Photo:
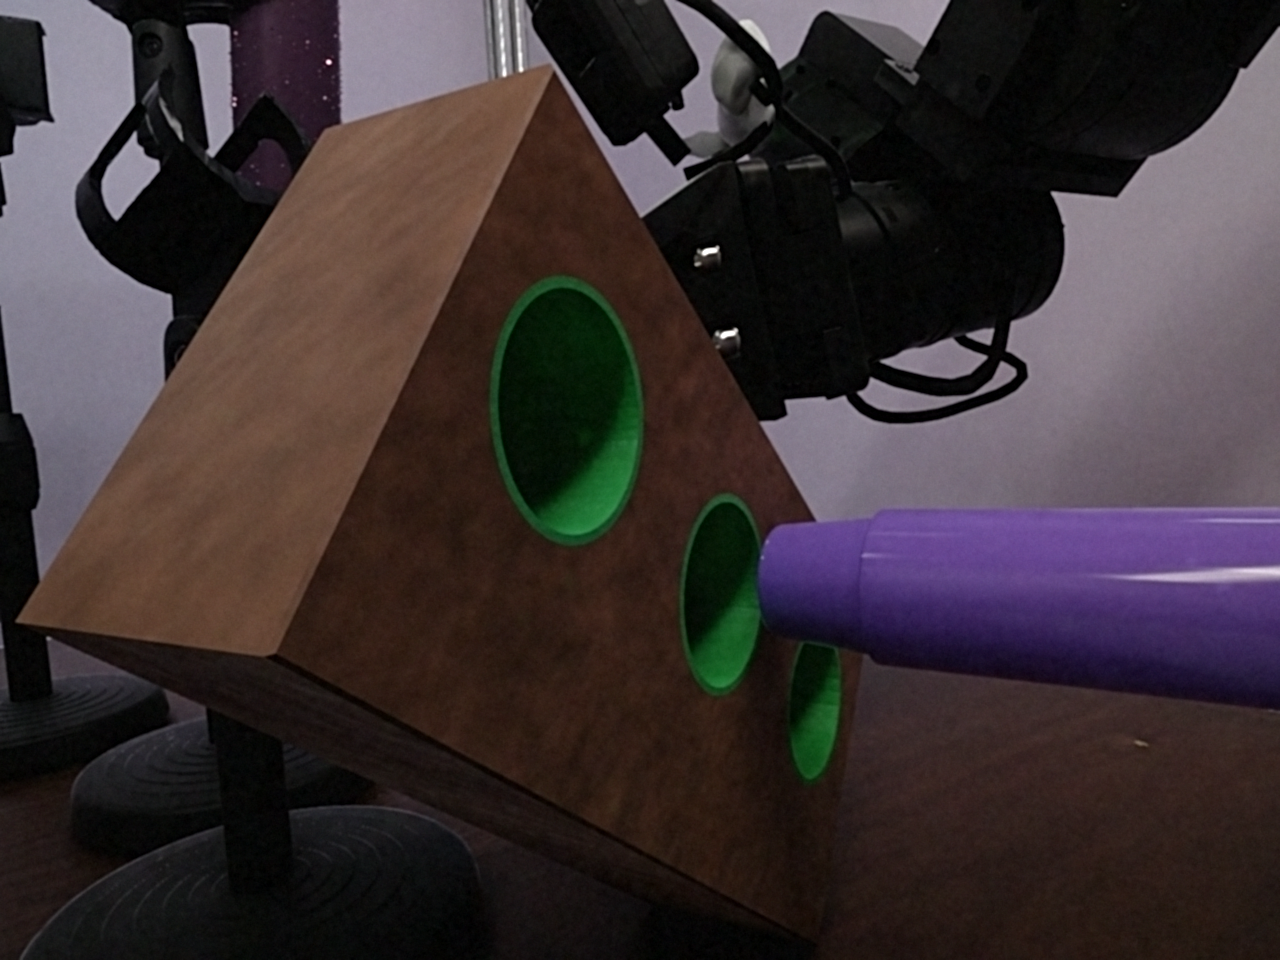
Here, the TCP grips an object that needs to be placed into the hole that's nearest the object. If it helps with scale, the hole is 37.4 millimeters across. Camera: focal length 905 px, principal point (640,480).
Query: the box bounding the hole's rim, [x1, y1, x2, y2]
[684, 502, 762, 686]
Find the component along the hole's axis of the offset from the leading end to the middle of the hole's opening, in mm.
5.1
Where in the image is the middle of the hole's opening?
(726,593)
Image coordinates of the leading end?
(777,580)
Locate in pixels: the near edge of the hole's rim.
(684,592)
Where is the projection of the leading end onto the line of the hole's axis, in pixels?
(749,595)
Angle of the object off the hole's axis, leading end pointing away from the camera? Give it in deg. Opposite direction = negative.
1.3
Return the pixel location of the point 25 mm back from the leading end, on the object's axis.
(893,586)
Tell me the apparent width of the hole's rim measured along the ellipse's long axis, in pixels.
185
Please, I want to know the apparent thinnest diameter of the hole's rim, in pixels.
77
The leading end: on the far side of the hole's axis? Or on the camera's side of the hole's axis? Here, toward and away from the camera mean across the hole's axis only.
far side
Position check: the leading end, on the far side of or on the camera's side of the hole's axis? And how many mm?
14.8 mm to the far side
